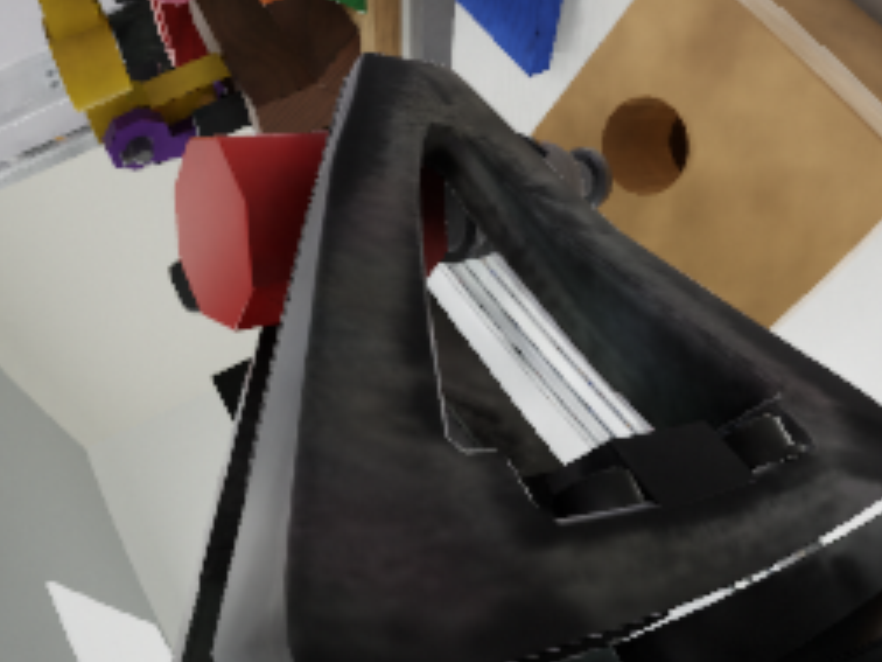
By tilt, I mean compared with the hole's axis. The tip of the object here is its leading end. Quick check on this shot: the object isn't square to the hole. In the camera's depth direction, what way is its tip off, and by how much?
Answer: Toward the camera, 5°
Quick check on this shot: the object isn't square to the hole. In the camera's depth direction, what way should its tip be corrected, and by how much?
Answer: Away from the camera, 5°
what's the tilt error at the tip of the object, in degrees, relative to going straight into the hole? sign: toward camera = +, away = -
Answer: +5°
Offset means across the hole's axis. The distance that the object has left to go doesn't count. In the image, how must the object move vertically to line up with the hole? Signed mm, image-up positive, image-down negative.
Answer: +5.5 mm
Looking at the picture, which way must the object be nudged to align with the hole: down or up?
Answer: Up
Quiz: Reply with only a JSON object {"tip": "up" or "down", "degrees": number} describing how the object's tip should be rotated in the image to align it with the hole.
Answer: {"tip": "down", "degrees": 2}
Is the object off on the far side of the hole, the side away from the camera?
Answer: Yes
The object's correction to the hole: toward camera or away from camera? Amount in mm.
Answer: Toward camera, 3.0 mm.
